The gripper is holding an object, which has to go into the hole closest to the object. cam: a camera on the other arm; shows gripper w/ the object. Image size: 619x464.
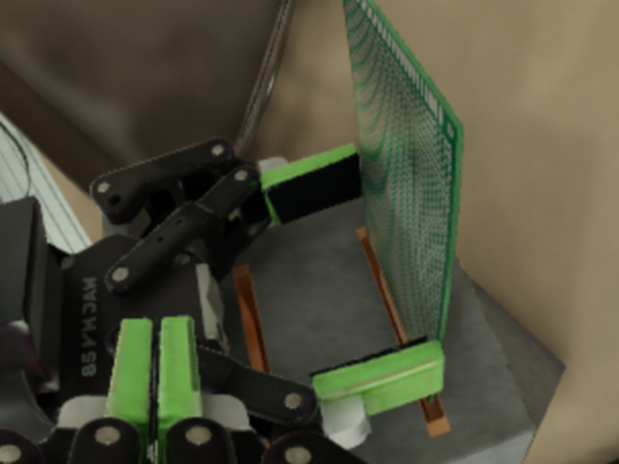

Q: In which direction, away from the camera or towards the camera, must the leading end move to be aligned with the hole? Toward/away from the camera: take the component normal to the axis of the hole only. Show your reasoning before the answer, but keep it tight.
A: Leading end at (397, 309), hole at (399, 319)
Gap along the axis ≈ 1.0 mm
Pushed straight in, it lands at (397, 311)
Its miss has a component of 8.9 px away from the camera
Scale that way ≈ 2.31 px/mm
Offset = 8.9 / 2.31 = 3.9 mm
Answer: Towards

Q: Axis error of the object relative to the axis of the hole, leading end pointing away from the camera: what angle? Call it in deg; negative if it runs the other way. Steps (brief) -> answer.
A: If it were straight, the object would be seen about 32° from end-on
It's seen about 33° from end-on
Its back end leans 33 - 32 = 1° away from the camera, so its leading end points towards the camera
Answer: -1

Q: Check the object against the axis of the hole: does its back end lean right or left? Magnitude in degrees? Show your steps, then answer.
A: Leading end at (397, 309)
50 mm back along its center line: (398, 220)
If it were straight, that would be at (388, 224)
The difference has a component of 10.4 px right
At about 3.2 px/mm, that's 10.4 / 3.2 = 3.2 mm
Its back end leans asin(3.2 / 50) = 4° that way, so its leading end points left
Answer: Right, 4°
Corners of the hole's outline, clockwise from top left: (360, 238), (374, 234), (444, 417), (427, 423)
